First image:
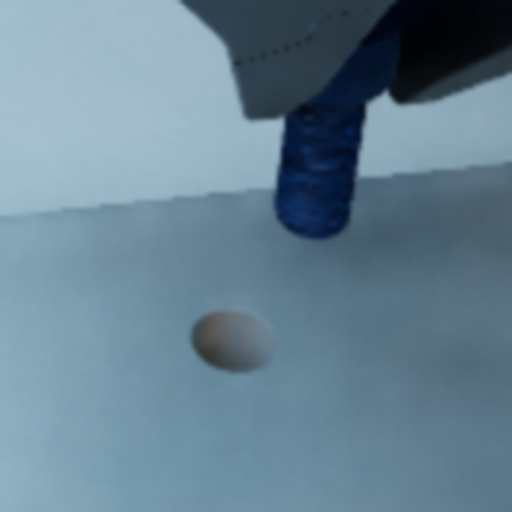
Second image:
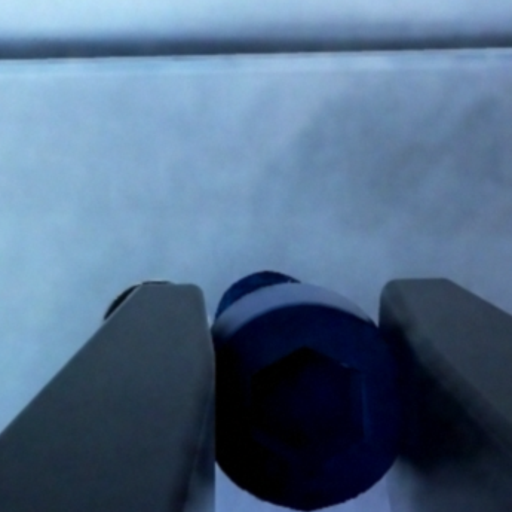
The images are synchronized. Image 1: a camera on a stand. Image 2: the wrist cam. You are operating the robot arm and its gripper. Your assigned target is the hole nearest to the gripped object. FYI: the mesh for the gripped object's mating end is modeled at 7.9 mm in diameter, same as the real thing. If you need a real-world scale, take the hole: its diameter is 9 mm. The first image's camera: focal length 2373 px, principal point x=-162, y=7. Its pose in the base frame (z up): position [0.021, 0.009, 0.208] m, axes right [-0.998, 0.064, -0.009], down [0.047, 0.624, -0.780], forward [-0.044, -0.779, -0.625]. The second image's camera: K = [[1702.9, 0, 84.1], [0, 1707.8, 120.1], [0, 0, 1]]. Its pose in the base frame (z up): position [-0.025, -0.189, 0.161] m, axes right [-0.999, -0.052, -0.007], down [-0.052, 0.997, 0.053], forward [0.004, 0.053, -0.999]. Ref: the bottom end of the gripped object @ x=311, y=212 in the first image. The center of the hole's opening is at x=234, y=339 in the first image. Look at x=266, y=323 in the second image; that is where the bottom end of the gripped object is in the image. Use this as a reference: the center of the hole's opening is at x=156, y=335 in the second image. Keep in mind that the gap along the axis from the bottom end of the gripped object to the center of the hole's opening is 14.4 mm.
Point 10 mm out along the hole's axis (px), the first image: x=243, y=273
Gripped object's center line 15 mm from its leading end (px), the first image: x=326, y=104
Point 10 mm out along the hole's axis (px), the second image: x=161, y=358
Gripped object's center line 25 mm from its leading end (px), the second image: x=301, y=397
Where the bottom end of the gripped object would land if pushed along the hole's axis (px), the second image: x=249, y=293
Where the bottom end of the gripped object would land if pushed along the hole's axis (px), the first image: x=296, y=309
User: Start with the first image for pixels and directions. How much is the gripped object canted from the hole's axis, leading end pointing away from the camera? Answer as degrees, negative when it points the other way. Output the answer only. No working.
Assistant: +1
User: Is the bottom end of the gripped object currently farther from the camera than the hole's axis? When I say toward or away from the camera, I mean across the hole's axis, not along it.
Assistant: Yes
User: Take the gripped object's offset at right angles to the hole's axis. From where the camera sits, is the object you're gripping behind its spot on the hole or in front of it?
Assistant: Behind
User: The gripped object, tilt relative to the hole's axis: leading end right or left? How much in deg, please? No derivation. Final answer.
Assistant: Right, 1 deg
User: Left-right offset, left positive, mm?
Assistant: -6 mm
